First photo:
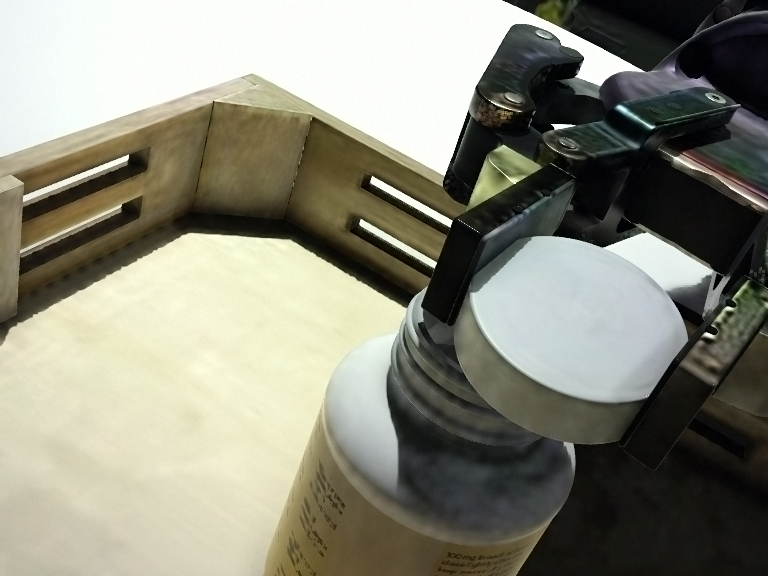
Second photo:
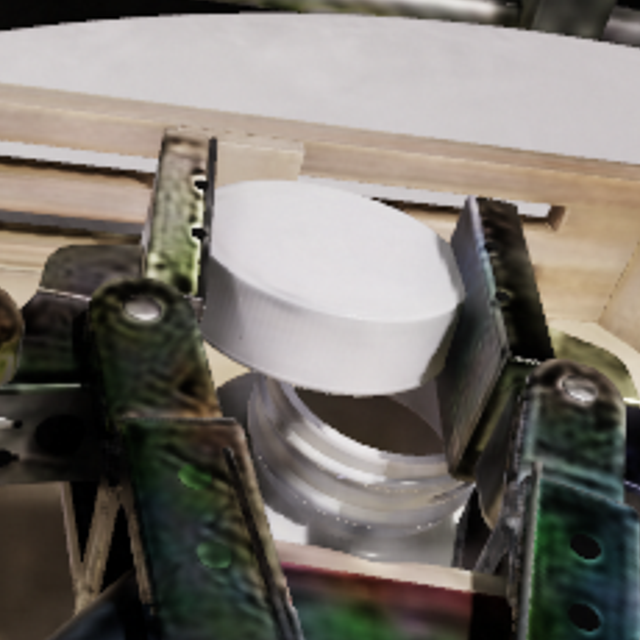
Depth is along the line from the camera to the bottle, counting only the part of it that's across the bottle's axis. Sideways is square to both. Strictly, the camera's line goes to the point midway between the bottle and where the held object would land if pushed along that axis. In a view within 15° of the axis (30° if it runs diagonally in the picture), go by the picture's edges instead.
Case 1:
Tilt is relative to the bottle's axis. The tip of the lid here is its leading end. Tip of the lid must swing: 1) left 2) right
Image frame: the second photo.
1
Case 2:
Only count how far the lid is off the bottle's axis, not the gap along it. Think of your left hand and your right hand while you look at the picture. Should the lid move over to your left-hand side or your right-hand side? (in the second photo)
It should move over to the right-hand side.
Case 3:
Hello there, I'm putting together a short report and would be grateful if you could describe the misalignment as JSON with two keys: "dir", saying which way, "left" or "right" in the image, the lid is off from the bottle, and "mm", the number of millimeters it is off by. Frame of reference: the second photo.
{"dir": "left", "mm": 13}
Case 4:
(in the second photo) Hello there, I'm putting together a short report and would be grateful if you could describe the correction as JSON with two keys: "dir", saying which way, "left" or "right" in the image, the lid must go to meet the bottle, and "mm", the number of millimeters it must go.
{"dir": "right", "mm": 13}
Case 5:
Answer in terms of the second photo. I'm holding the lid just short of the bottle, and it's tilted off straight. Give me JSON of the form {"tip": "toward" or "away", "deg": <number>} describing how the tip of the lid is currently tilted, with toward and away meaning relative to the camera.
{"tip": "toward", "deg": 11.1}
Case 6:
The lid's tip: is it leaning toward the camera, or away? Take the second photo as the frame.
toward
